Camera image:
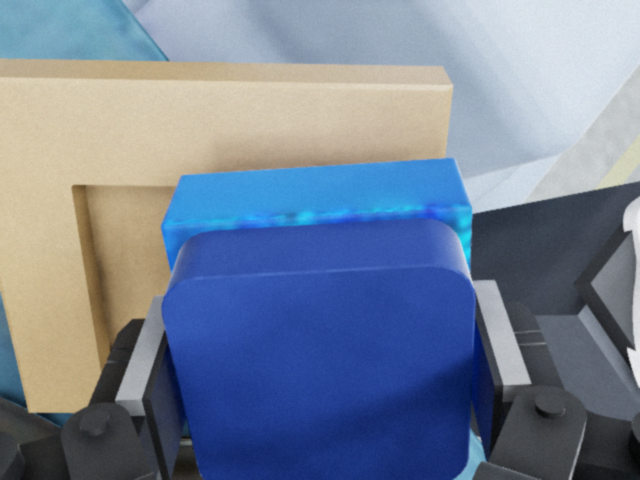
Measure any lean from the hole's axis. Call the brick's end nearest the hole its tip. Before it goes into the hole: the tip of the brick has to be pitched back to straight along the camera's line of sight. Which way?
Away from the lens
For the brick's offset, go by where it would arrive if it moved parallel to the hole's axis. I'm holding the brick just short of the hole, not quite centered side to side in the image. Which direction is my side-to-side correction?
Leftward.
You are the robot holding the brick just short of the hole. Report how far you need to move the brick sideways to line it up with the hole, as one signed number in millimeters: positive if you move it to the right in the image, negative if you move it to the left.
-31.7 mm
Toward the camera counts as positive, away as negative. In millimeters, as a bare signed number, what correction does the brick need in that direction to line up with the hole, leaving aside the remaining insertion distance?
-23.7
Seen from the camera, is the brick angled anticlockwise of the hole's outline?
Yes
